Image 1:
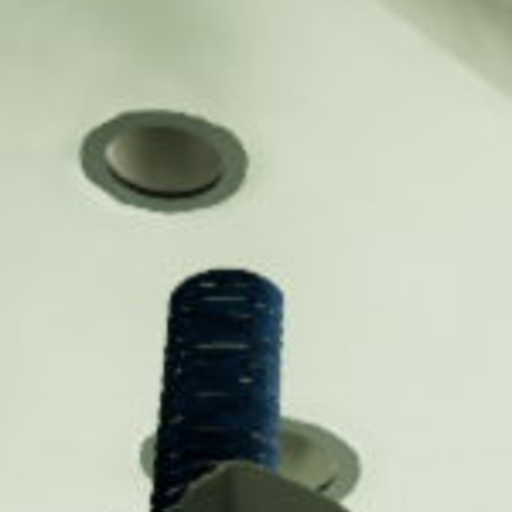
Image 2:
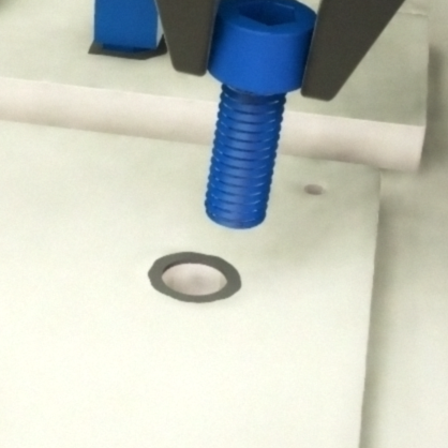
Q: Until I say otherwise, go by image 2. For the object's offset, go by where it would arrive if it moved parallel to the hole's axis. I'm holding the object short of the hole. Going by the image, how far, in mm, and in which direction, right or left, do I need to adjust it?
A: 4.6 mm, left
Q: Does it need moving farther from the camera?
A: Yes.
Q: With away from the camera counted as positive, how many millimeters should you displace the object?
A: 3.8 mm
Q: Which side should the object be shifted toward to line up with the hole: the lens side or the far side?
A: the far side
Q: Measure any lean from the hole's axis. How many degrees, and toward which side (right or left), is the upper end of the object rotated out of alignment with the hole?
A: 3.2° to the right
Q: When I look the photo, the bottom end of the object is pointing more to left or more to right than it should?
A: left
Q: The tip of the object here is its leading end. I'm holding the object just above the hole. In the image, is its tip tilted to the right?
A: No
